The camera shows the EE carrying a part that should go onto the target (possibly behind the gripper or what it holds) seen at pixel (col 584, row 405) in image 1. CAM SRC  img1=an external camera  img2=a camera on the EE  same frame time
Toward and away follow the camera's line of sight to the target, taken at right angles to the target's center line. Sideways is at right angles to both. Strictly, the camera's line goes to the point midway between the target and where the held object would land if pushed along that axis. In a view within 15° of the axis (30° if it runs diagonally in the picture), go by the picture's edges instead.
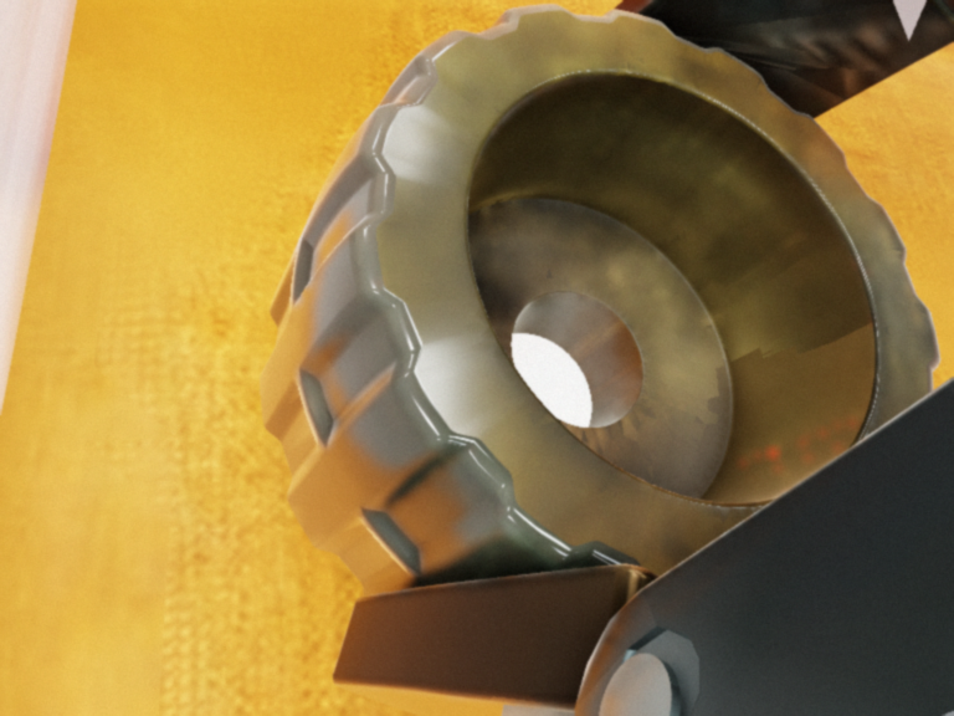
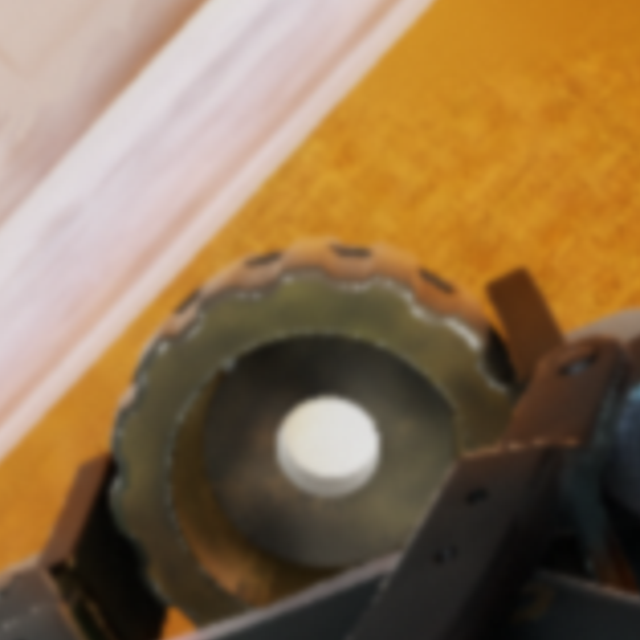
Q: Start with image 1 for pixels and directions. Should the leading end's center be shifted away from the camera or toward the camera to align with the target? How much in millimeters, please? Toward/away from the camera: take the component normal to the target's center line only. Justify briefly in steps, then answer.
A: Image 1: leading end at (529, 397), target at (584, 405)
Image 2: leading end at (332, 429), target at (376, 459)
Let g be the gap along the axis, d the offset away from image 1's camera, and s the offset downward in image 1
s ≈ -4.9 mm
In image 1 it looks -4.3 mm out along the axis: 0.58 g + 0.82 d + 0.03 s = -4.3
In image 2 it looks -7.4 mm across the axis (right is positive): 1.0 d + 0.01 s = -7.4
Solving: g = 3.2 mm, d = -7.4 mm
Answer: 7.4 mm away

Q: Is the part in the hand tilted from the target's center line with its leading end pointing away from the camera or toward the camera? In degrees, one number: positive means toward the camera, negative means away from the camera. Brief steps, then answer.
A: Leading end at (529, 397)
30 mm back along its center line: (678, 276)
If it were straight, that would be at (669, 270)
The difference has a component of 2.8 px away from the camera
At about 8.48 px/mm, that's 2.8 / 8.48 = 0.3 mm
Its rear end leans asin(0.3 / 30) = 1° that way, so its leading end points toward the camera
Answer: +1

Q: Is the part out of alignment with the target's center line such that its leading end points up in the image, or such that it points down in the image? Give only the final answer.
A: up
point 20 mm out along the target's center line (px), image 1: (673, 336)
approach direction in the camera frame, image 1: [-0.35, 0.40, 0.85]
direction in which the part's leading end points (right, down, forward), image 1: [-0.38, 0.38, 0.84]
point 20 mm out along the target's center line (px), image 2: (373, 490)
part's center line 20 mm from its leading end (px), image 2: (325, 461)
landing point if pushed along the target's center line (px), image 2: (333, 425)
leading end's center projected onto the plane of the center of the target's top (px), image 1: (518, 407)
